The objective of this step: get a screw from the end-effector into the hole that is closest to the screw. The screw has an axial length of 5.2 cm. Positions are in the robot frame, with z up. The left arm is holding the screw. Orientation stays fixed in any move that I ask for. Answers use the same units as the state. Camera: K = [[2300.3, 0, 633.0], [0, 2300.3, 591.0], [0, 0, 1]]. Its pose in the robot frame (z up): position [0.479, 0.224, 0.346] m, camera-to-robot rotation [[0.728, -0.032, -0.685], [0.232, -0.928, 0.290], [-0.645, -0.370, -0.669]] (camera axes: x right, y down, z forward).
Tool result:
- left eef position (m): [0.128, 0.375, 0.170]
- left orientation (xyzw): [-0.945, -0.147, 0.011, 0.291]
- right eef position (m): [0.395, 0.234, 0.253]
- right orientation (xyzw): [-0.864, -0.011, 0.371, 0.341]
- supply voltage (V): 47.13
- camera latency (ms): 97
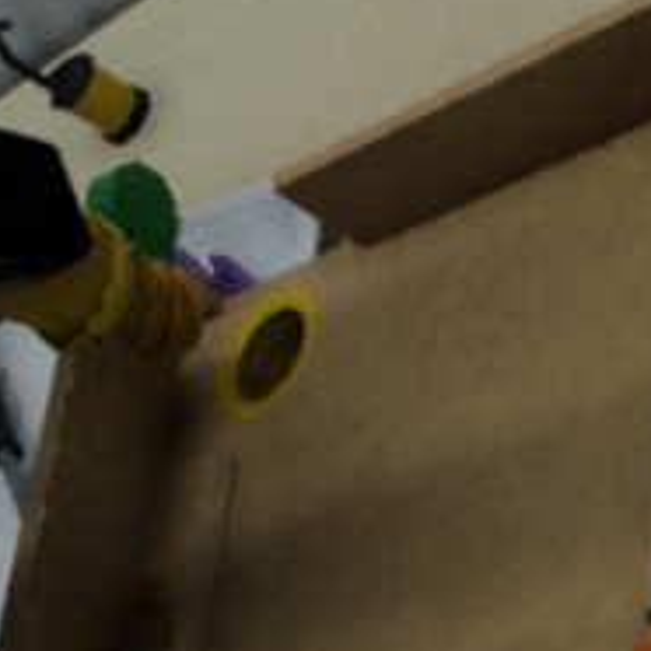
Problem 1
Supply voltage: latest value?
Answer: 47.13 V
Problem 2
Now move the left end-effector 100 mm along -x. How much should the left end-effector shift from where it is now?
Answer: [-0.100, 0.000, 0.000]
